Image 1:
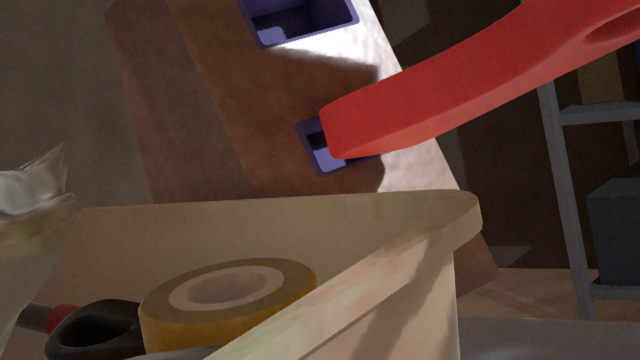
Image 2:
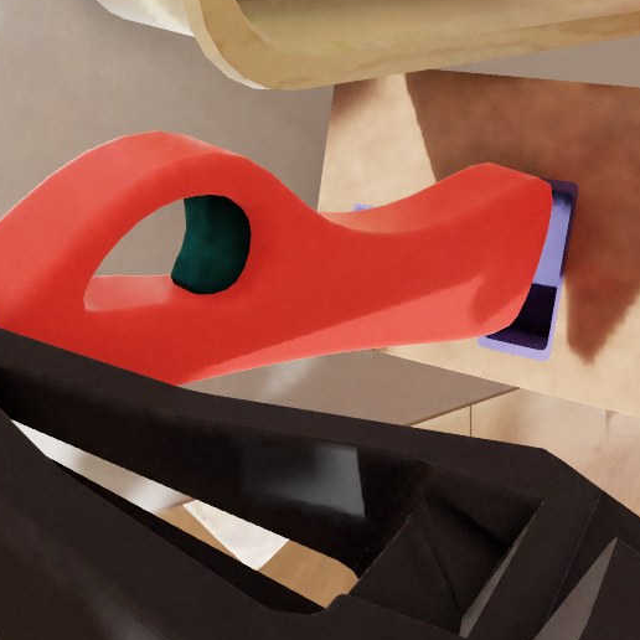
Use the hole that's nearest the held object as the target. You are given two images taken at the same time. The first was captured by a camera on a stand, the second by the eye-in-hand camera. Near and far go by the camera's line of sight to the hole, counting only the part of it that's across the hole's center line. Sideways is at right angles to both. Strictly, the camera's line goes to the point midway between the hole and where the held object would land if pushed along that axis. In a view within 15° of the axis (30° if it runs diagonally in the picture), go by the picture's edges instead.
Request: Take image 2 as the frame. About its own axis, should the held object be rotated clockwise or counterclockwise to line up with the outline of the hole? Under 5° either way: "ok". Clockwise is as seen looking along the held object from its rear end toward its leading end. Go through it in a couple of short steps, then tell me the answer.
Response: Across its leading end, its midline runs from (501, 289) to (527, 202)
Matched to the hole, that would run from (507, 291) to (521, 200)
So it's rolled about 8° clockwise
Answer: Counterclockwise

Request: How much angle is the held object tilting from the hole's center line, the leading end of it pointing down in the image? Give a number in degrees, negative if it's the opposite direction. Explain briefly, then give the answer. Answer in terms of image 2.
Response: Leading end at (514, 246)
50 mm back along its center line: (391, 254)
If it were straight, that would be at (411, 250)
The difference has a component of 3.4 px down in the image
At about 5.28 px/mm, that's 3.4 / 5.28 = 0.6 mm
Its rear end leans asin(0.6 / 50) = 1° that way, so its leading end points up in the image
Answer: -1

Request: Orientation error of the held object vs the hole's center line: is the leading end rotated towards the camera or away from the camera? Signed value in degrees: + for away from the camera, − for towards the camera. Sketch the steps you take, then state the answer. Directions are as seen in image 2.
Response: If it were straight, the held object would be seen about 22° from end-on
It's seen about 27° from end-on
Its rear end leans 27 - 22 = 5° away from the camera, so its leading end points towards the camera
Answer: -5

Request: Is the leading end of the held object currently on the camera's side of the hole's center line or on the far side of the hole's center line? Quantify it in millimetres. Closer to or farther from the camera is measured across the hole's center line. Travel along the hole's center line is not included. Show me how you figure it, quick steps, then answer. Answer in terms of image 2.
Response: Image 2: leading end at (514, 246), hole at (526, 267)
Image 1: leading end at (358, 133), hole at (357, 132)
Let g be the gap along the axis, d the offset away from image 2's camera, and s the offset downward in image 2
s ≈ -4.9 mm
In image 2 it looks 2.3 mm out along the axis: 0.37 g + 0.93 d + 0.02 s = 2.3
In image 1 it looks -0.1 mm out along the axis: 0.63 g + 0.01 d + 0.78 s = -0.1
Solving: g = 5.9 mm, d = 0.2 mm
Answer: Far side, 0.2 mm
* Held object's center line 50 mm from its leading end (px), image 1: (466, 77)
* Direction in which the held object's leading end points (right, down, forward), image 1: [-0.54, 0.26, 0.80]
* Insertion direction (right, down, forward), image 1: [-0.49, 0.33, 0.81]
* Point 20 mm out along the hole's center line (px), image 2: (491, 269)
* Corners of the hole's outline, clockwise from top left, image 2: (506, 183), (573, 193), (546, 351), (481, 336)
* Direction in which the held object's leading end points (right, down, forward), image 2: [0.63, -0.07, 0.77]
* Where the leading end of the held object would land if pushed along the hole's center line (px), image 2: (524, 246)
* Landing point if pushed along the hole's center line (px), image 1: (348, 140)

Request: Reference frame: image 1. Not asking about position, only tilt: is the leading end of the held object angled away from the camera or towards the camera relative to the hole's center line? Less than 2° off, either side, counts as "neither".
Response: neither
